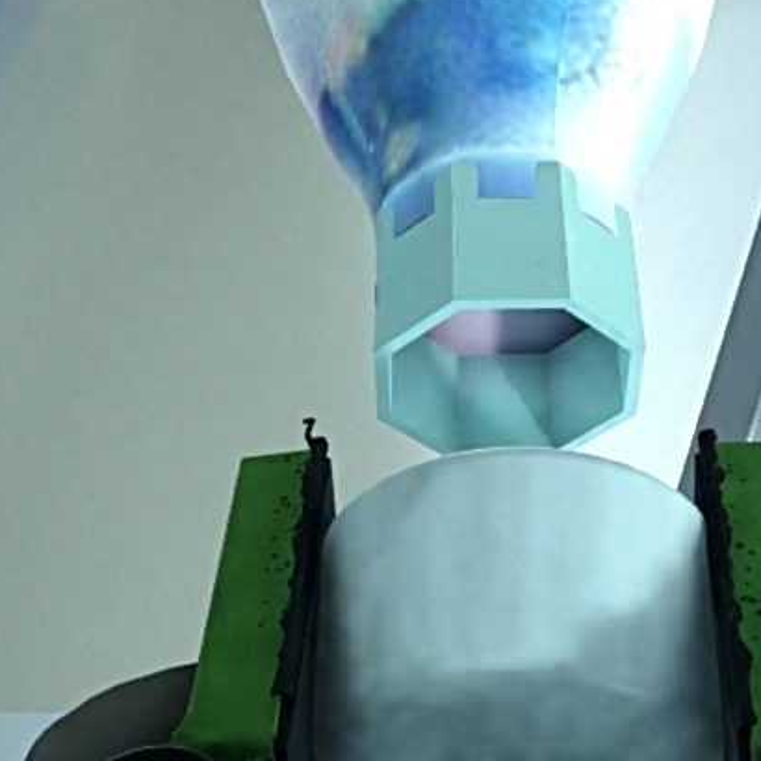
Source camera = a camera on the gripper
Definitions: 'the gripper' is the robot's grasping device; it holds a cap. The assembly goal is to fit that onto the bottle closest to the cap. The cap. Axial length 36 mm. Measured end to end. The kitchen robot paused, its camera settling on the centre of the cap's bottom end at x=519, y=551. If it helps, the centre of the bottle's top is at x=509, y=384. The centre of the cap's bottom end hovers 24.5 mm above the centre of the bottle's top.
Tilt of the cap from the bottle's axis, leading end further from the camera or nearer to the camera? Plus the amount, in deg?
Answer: nearer, 1°
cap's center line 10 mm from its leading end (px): x=519, y=659

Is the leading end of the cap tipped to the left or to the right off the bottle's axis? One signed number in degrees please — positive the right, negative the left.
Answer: 2

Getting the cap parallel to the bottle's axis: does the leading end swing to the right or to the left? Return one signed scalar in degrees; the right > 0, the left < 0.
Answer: -2
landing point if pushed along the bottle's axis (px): x=508, y=330
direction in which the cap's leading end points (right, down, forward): [-0.01, -0.68, 0.74]
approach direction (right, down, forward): [-0.05, -0.67, 0.74]

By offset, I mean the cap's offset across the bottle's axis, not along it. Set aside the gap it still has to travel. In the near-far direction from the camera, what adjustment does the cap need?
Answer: Move it farther from the camera.
